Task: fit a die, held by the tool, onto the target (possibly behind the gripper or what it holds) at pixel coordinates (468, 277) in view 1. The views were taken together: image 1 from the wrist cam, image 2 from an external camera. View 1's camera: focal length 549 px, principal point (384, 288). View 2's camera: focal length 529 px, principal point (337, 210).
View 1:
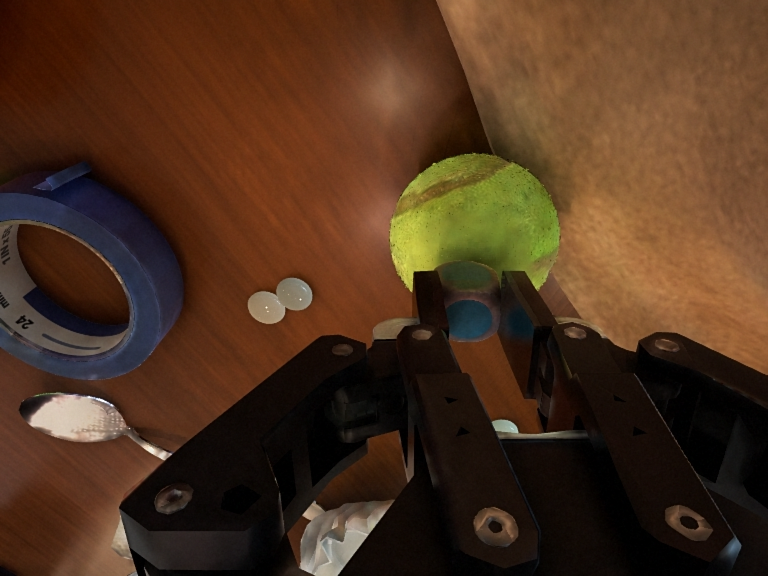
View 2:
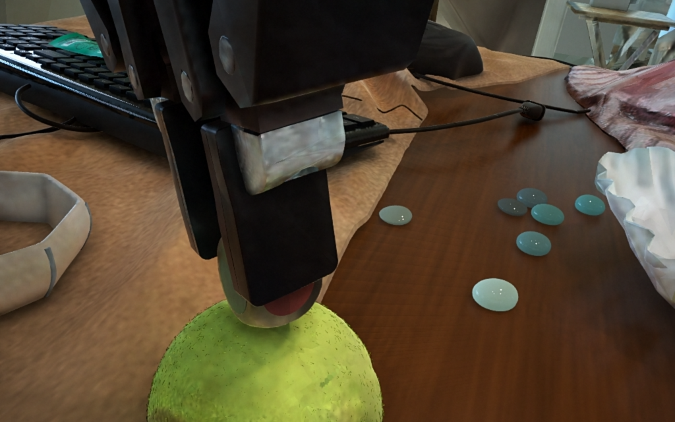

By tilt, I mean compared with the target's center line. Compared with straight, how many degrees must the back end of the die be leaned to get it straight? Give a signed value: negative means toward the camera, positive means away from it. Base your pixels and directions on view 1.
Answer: +3°
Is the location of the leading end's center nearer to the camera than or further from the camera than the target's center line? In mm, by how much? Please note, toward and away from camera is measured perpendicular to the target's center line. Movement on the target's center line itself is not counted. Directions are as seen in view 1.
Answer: Nearer, 1 mm
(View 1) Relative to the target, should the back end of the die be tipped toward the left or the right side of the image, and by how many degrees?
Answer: Toward the left side, 11 degrees
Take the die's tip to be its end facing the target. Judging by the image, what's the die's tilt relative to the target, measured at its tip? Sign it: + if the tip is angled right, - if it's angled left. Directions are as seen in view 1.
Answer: -11°
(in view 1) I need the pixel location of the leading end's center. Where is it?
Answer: (461, 283)
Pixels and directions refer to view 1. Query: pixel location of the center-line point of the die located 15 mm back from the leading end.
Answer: (467, 308)
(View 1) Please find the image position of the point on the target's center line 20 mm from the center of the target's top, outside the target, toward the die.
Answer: (464, 310)
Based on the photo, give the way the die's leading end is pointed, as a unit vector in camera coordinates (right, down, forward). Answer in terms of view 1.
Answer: [0.00, -0.50, 0.87]
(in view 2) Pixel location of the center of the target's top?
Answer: (269, 319)
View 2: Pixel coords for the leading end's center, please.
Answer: (270, 304)
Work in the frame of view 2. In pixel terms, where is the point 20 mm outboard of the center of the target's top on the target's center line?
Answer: (272, 253)
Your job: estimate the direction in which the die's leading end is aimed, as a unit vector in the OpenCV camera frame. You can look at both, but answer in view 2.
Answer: [0.04, 0.93, 0.37]
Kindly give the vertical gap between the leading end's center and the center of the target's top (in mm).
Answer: 7 mm
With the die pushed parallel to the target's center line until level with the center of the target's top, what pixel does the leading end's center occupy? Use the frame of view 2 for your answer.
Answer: (269, 325)
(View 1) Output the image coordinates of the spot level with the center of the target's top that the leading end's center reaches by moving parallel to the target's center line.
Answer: (462, 273)
